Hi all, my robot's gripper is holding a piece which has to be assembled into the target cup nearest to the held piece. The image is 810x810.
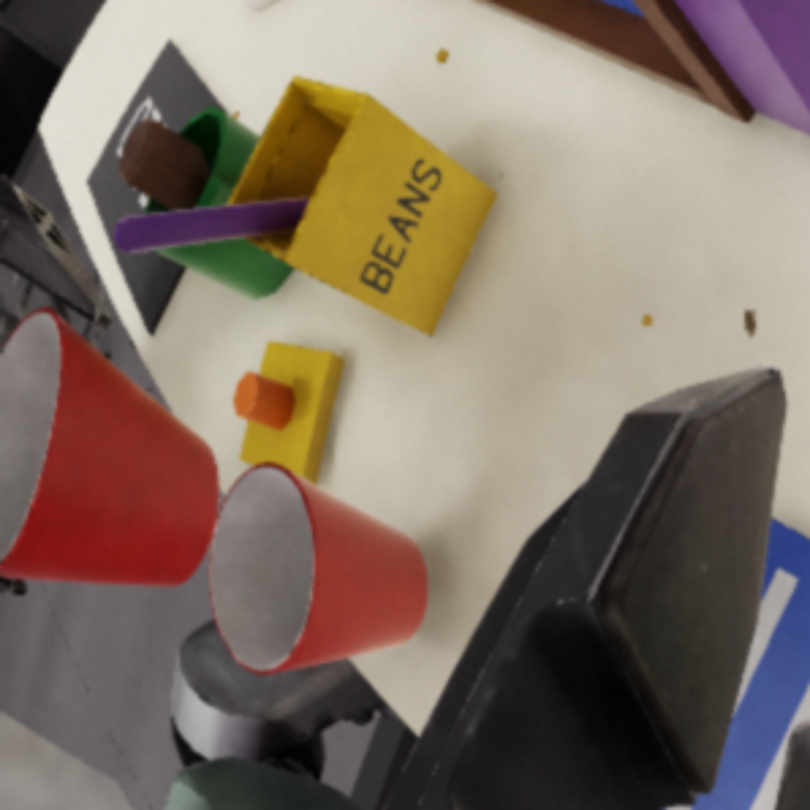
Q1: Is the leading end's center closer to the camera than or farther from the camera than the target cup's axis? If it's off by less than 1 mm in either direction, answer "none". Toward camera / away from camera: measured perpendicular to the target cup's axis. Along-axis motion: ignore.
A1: Closer
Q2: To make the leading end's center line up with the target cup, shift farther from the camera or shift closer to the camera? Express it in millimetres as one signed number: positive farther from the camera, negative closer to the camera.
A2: 5.8
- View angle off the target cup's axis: 56°
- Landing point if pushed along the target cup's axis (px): (273, 531)
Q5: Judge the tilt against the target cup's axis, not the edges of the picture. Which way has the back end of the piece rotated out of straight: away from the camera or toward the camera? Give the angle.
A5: Toward the camera, 3°
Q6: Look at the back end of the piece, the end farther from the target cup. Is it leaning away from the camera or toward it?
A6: Toward it
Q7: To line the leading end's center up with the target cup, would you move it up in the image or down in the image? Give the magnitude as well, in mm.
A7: Down, 9.7 mm
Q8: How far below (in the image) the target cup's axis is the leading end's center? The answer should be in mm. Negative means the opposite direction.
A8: -9.7
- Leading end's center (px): (179, 510)
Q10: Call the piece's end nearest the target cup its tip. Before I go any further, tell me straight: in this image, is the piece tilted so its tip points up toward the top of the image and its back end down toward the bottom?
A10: No
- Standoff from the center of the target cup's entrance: 29.9 mm
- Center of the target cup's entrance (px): (258, 567)
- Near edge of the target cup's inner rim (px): (312, 579)
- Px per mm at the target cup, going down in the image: 4.0
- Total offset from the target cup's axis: 11.3 mm
